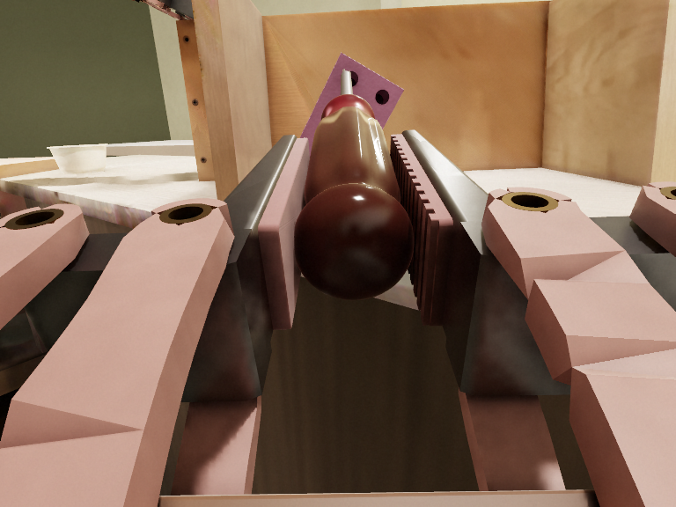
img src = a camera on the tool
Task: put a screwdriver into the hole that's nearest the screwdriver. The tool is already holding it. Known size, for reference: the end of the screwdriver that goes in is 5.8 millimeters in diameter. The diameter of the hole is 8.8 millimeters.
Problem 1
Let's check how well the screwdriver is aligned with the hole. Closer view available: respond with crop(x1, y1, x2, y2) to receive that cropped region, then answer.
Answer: crop(280, 30, 380, 130)
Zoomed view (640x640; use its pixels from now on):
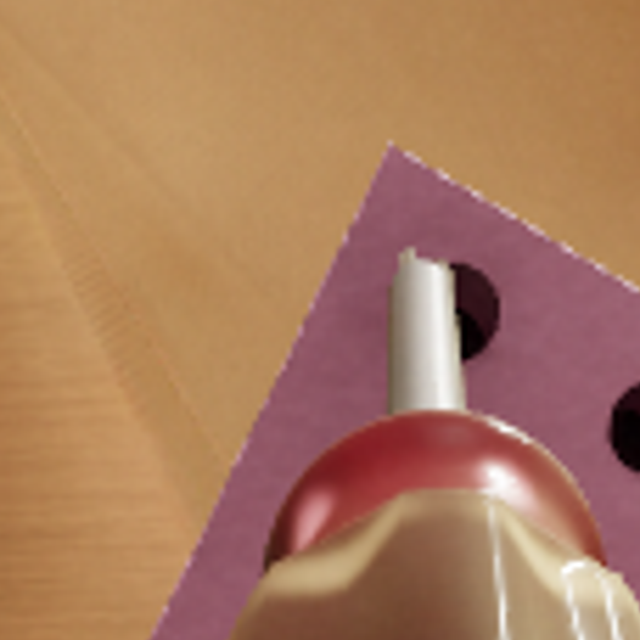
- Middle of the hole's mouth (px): (455, 312)
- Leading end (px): (420, 276)
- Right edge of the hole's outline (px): (500, 312)
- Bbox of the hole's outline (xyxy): [410, 262, 499, 360]
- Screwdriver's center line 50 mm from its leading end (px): (425, 392)
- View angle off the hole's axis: 6 deg
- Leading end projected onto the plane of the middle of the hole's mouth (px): (418, 295)

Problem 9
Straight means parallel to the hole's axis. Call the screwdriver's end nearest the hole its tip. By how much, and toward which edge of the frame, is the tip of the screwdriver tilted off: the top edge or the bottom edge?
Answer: 16° toward the top edge

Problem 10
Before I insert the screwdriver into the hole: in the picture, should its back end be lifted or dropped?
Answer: Lifted

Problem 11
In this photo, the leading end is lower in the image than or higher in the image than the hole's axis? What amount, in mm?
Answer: Higher, 2 mm

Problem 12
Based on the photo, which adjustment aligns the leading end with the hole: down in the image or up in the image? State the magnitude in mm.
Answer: Down, 2 mm
